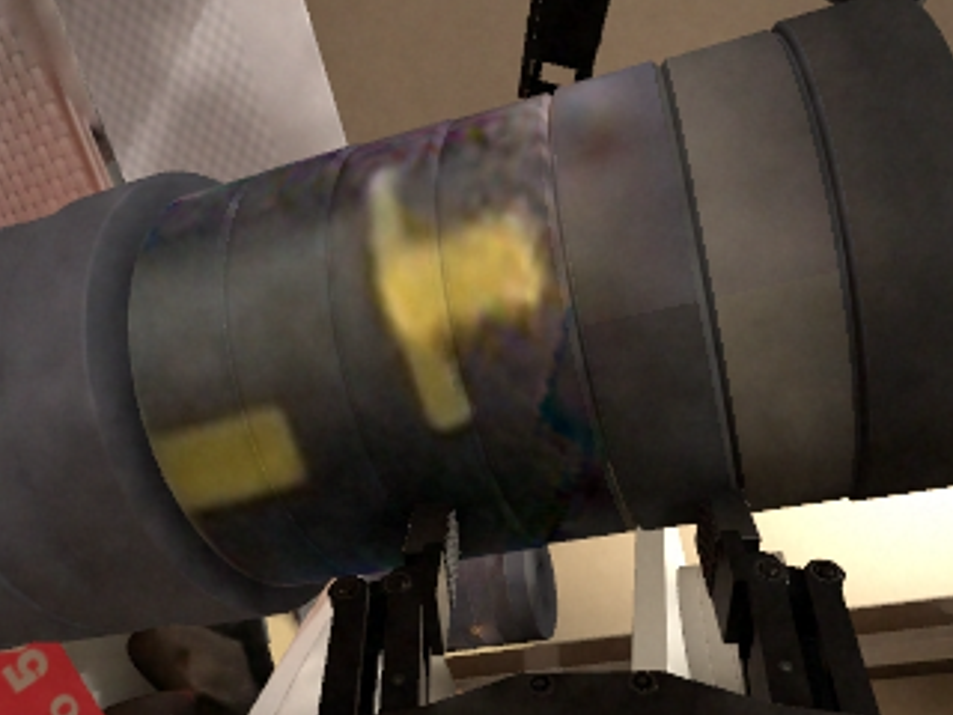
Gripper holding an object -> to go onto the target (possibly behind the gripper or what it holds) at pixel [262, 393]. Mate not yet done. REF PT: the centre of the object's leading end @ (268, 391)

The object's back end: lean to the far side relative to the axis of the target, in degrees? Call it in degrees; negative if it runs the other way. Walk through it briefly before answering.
If it were straight, the object would be seen about 59° from end-on
It's seen about 60° from end-on
Its back end leans 60 - 59 = 1° to the far side, so its leading end points to the near side
Final answer: 1
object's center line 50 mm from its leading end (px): (426, 356)
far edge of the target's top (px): (354, 373)
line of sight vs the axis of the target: 58 degrees
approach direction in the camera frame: [-0.95, 0.18, 0.25]
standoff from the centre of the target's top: 1.8 mm
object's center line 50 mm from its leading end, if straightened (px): (425, 355)
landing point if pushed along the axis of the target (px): (262, 392)
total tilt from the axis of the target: 1 degree
